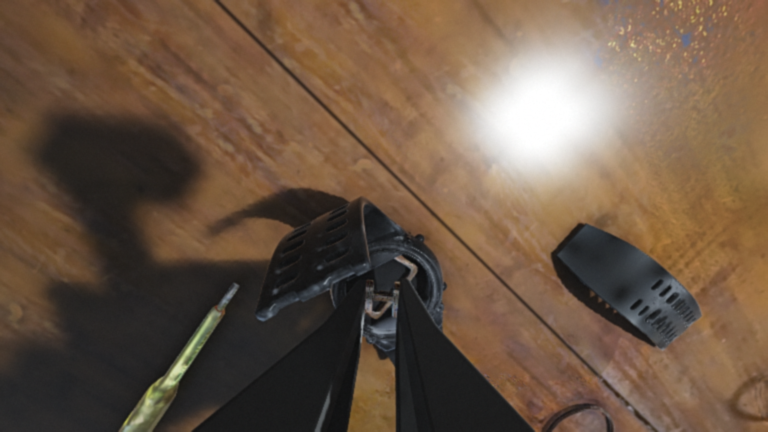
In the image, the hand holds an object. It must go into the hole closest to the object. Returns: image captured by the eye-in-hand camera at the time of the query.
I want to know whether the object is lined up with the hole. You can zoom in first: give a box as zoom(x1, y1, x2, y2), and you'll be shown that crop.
zoom(300, 200, 490, 390)
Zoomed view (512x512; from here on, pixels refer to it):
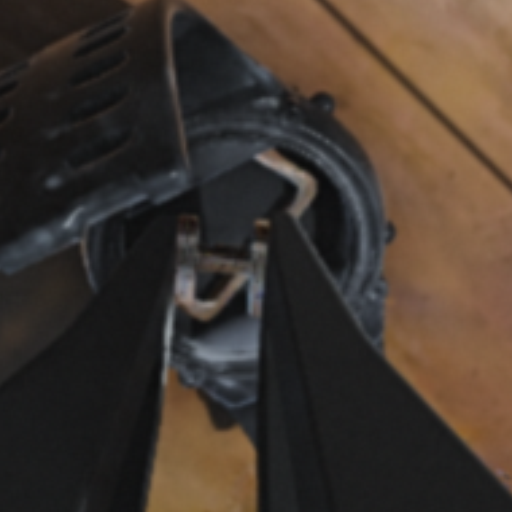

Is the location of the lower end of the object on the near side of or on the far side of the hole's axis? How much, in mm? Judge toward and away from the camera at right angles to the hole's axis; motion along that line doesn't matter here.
near side, 3.6 mm

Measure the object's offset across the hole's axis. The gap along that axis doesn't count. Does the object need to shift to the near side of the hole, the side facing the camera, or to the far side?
far

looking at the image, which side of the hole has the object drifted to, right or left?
left

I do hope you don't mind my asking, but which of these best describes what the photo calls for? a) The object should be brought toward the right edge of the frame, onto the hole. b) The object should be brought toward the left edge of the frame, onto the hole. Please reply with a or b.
a

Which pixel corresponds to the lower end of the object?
(223, 258)

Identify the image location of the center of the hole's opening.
(238, 253)

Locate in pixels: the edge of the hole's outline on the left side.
(120, 269)

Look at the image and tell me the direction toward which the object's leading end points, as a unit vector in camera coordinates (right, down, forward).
[0.05, -0.32, 0.95]

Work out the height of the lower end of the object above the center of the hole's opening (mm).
7.5 mm

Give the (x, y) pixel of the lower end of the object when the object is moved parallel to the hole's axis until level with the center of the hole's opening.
(221, 233)
